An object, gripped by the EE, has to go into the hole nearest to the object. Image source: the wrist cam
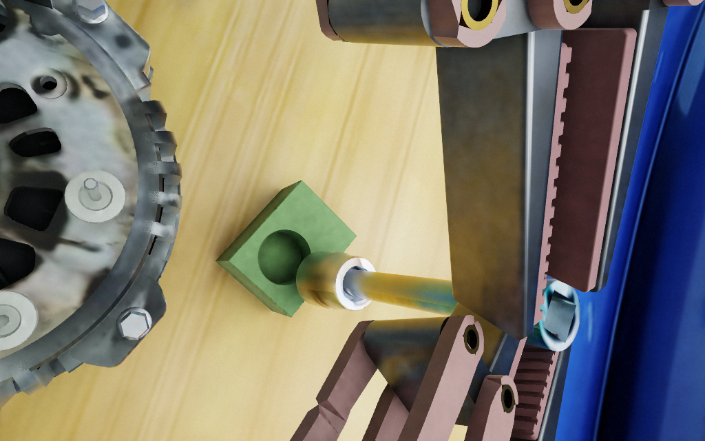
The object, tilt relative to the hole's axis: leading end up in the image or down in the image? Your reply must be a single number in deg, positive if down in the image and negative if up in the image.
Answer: -2

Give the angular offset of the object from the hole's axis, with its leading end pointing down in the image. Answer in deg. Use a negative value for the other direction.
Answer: -2

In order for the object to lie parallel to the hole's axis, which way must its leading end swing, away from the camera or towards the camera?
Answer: away

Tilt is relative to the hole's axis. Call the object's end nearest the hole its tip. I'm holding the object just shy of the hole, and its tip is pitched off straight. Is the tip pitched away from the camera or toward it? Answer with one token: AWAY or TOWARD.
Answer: TOWARD

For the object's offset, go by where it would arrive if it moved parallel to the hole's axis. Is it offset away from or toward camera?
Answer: Away

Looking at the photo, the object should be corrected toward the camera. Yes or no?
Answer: Yes

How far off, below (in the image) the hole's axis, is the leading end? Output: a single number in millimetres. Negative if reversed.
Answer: 11.2

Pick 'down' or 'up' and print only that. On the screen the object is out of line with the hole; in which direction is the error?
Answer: down

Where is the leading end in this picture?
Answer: (319, 278)

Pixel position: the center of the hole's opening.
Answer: (285, 257)

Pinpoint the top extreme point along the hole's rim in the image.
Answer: (286, 229)

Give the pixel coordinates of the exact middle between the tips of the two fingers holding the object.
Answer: (532, 278)

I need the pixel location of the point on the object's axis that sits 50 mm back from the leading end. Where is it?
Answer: (374, 286)

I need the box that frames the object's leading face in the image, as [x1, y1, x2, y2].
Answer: [295, 251, 341, 305]

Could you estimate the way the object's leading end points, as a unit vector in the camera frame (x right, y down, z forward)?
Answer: [-0.59, 0.03, 0.81]

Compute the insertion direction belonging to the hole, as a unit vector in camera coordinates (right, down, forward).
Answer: [-0.44, 0.08, 0.89]

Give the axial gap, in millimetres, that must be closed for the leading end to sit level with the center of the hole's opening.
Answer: 12.1 mm

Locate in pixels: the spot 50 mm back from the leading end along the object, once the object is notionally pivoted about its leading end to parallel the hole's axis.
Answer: (359, 281)

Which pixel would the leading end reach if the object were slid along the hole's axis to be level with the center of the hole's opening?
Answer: (311, 277)
